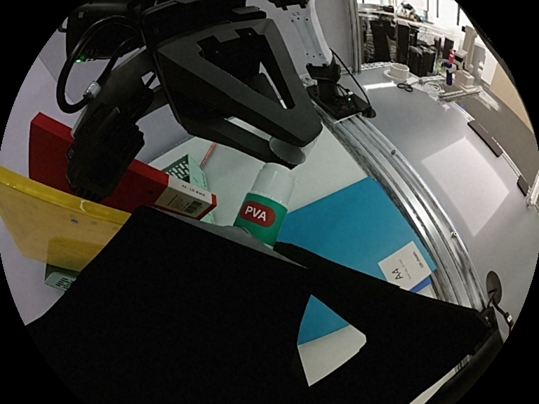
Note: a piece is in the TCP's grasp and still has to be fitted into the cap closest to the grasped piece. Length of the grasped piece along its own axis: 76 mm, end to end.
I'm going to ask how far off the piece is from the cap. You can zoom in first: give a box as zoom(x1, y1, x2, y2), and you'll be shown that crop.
zoom(210, 140, 350, 280)
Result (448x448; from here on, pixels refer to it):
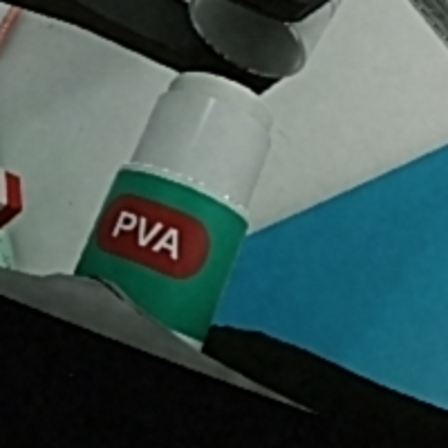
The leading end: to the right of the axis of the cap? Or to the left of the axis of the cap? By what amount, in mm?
2.3 mm right
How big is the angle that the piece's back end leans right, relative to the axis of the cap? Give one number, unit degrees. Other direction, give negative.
9
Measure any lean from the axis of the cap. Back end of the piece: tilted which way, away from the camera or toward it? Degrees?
Away from the camera, 3°
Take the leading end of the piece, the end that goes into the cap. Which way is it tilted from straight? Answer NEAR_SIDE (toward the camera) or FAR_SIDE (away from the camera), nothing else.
NEAR_SIDE
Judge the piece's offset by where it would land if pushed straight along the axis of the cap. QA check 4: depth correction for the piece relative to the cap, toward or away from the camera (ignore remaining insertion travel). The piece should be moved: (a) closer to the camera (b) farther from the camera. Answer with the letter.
a
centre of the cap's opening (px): (245, 34)
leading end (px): (223, 98)
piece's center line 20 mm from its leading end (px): (171, 227)
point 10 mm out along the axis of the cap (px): (213, 85)
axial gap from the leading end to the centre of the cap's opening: 10.0 mm
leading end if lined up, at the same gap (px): (213, 85)
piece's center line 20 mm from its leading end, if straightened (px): (151, 215)
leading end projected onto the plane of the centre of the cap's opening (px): (255, 48)
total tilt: 9°
